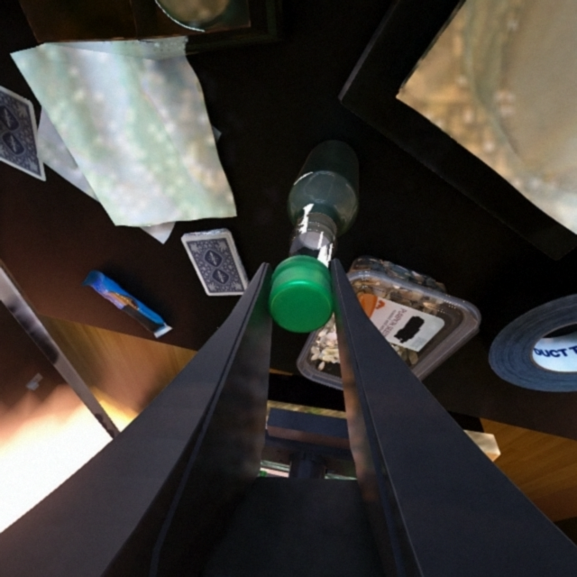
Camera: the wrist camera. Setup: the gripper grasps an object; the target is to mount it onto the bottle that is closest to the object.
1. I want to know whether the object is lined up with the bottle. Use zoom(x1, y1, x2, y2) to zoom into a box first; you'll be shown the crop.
zoom(240, 230, 360, 350)
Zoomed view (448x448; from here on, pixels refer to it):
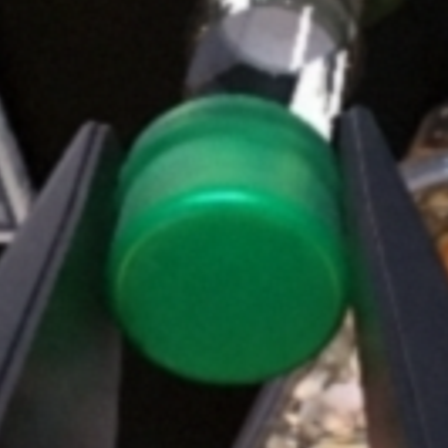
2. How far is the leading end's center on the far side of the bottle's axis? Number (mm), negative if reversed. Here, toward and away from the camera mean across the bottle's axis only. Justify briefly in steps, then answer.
Leading end at (232, 192), bottle at (255, 124)
Gap along the axis ≈ 17.8 mm
Pushed straight on, it lands at (253, 109)
Its miss has a component of 14.3 px to the near side
Scale that way ≈ 6.44 px/mm
Offset = 14.3 / 6.44 = 2.2 mm
Final answer: -2.2
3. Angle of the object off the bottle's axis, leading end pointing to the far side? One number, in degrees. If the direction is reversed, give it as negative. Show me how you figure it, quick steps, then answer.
If it were straight, the object would be seen about 39° from end-on
It's seen about 33° from end-on
Its tail end leans 39 - 33 = 6° to the near side, so its leading end points to the far side
Final answer: +6
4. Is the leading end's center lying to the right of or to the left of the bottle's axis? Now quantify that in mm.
left, 0.7 mm
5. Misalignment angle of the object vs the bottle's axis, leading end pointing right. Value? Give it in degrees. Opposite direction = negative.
-6
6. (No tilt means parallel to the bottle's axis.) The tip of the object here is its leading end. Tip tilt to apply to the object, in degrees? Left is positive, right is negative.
-6°
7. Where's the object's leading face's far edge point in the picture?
(211, 279)
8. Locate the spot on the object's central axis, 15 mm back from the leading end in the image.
(228, 270)
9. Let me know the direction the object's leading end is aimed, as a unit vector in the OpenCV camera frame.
[0.07, -0.56, 0.83]
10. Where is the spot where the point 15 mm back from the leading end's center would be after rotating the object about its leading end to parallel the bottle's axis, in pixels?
(209, 279)
